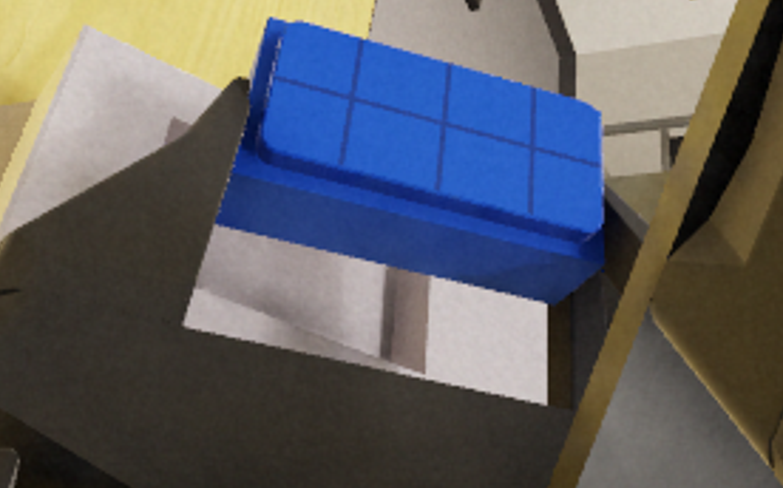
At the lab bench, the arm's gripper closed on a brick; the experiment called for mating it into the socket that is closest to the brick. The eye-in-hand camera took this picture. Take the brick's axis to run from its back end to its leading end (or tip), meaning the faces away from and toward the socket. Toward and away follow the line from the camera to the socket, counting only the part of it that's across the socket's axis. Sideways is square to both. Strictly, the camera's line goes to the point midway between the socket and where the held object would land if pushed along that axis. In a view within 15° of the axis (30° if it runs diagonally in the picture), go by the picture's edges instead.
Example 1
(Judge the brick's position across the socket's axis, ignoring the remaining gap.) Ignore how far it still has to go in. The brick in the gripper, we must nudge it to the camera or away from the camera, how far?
Away from the camera, 5 mm.
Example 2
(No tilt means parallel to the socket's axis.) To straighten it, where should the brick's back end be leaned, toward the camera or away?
It should be leaned away from the camera.
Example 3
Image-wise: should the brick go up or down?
Up
